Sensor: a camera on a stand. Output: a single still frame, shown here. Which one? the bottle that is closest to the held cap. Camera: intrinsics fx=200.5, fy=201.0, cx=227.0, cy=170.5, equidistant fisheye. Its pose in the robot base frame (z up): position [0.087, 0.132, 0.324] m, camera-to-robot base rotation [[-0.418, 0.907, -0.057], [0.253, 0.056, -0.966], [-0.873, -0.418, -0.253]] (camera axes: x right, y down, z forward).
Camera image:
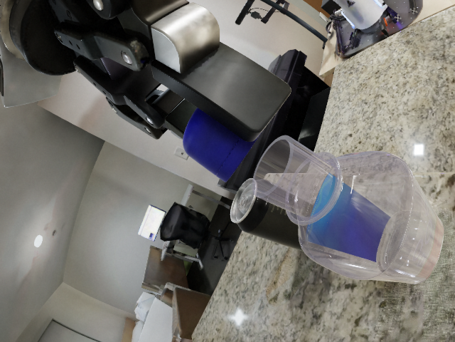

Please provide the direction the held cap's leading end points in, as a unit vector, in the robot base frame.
[0.16, 0.23, -0.96]
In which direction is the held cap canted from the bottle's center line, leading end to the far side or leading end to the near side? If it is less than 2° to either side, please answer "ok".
Near side
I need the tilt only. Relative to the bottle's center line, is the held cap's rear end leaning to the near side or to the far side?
Far side
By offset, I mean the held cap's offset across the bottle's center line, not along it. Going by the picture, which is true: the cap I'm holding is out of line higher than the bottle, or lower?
higher
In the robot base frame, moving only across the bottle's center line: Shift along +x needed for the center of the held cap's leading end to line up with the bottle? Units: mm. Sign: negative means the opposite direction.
2.6
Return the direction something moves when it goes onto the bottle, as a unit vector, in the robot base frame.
[0.00, 0.00, -1.00]
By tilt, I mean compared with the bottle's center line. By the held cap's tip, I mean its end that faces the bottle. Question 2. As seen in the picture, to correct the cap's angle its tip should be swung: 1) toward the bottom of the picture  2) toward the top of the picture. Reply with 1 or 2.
2
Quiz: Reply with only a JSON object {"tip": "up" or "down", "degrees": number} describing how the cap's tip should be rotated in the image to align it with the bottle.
{"tip": "up", "degrees": 6}
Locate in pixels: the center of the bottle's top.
(270, 165)
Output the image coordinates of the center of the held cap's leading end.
(249, 146)
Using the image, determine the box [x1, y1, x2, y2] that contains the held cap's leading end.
[225, 110, 274, 182]
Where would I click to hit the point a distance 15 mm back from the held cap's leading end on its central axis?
(214, 123)
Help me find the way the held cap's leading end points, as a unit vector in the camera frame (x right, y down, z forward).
[0.83, 0.56, 0.01]
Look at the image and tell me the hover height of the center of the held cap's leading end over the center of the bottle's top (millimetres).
10.2
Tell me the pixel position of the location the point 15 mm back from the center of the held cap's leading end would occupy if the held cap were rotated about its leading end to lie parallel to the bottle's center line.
(212, 126)
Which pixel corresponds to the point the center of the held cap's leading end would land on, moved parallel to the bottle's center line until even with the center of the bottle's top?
(272, 159)
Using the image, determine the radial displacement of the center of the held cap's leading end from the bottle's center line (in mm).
2.7
